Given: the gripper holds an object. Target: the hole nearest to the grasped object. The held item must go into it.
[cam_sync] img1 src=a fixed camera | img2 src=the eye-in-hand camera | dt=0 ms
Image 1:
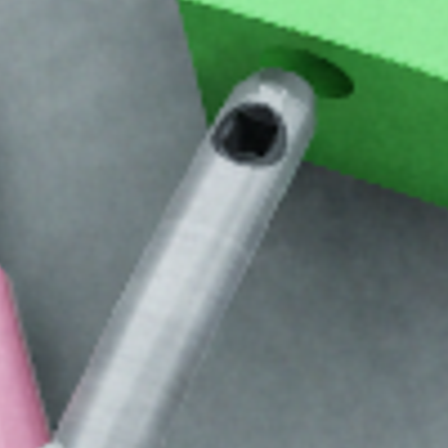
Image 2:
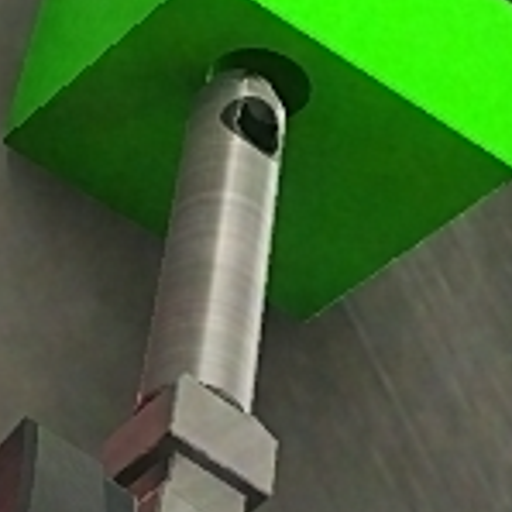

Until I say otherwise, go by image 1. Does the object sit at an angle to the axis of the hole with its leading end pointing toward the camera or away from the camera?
Away
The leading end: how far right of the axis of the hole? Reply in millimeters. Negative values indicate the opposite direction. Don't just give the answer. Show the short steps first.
Leading end at (287, 86), hole at (305, 73)
Gap along the axis ≈ 1.8 mm
Pushed straight in, it lands at (292, 72)
Its miss has a component of 12.3 px left
Scale that way ≈ 9.13 px/mm
Offset = 12.3 / 9.13 = 1.3 mm
=> -1.3
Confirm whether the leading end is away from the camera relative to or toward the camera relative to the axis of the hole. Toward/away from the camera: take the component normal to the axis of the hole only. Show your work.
Image 1: leading end at (287, 86), hole at (305, 73)
Image 2: leading end at (240, 94), hole at (259, 85)
Let g be the gap along the axis, d the offset away from image 1's camera, and s the offset to the right in image 1
s ≈ -1.3 mm
In image 1 it looks 2.1 mm out along the axis: 0.92 g + 0.4 d = 2.1
In image 2 it looks -1.8 mm across the axis (right is positive): -0.66 d + 0.75 s = -1.8
Solving: g = 1.7 mm, d = 1.2 mm
=> Away
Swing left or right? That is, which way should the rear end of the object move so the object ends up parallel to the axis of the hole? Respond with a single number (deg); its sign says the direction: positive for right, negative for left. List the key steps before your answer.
Leading end at (287, 86)
30 mm back along its center line: (163, 324)
If it were straight, that would be at (187, 342)
The difference has a component of 27.3 px left
At about 9.86 px/mm, that's 27.3 / 9.86 = 2.8 mm
Its rear end leans asin(2.8 / 30) = 5° that way, so its leading end points right
=> 5
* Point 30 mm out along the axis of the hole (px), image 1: (205, 329)
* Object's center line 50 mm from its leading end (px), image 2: (186, 461)
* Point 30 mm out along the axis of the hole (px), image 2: (219, 318)
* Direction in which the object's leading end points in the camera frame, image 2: [0.07, -0.48, 0.88]
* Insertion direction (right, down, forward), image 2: [0.11, -0.61, 0.79]
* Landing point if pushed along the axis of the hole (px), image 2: (242, 82)
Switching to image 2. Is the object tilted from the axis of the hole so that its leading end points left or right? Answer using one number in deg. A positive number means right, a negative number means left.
-1
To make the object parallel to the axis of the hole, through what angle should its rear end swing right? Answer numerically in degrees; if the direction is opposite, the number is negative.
-1
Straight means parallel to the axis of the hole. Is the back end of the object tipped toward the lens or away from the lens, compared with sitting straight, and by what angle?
Toward the lens, 9°
